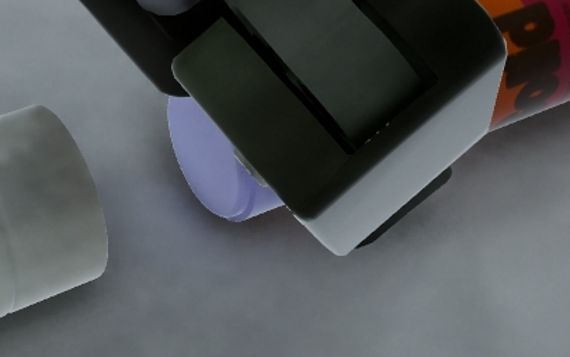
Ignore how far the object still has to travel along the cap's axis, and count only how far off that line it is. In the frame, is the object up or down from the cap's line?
It's down from the line in the frame.

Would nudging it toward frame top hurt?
No

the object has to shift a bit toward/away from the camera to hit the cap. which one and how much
toward, 1.5 mm

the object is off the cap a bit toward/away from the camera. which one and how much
away, 1.5 mm
